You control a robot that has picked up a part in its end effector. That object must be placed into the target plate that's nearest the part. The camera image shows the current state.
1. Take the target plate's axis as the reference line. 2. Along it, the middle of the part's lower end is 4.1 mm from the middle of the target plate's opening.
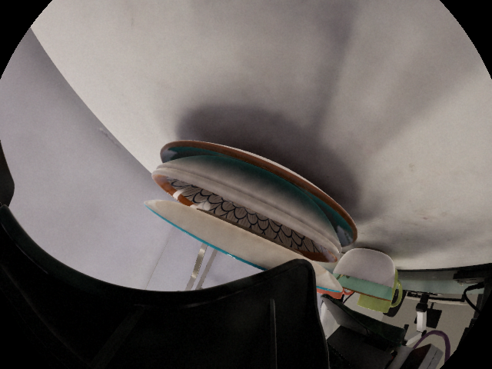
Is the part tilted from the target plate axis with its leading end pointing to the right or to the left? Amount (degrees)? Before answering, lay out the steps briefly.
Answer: Leading end at (248, 234)
20 mm back along its center line: (240, 252)
If it were straight, that would be at (240, 252)
The difference has a component of 0.2 px to the right
At about 0.99 px/mm, that's 0.2 / 0.99 = 0.2 mm
Its tail end leans asin(0.2 / 20) = 1° that way, so its leading end points to the left
Answer: 1° left
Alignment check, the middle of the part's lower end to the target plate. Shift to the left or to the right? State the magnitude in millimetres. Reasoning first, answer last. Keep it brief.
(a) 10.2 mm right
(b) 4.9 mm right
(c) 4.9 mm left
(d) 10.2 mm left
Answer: Leading end at (248, 234), target plate at (241, 227)
Gap along the axis ≈ 4.1 mm
Pushed straight in, it lands at (250, 231)
Its miss has a component of 9.9 px to the right
Scale that way ≈ 0.97 px/mm
Offset = 9.9 / 0.97 = 10.2 mm
Answer: d
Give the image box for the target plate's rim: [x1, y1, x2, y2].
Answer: [155, 175, 335, 261]
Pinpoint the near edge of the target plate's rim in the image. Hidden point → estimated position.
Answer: (245, 207)
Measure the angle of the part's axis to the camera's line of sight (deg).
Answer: 86
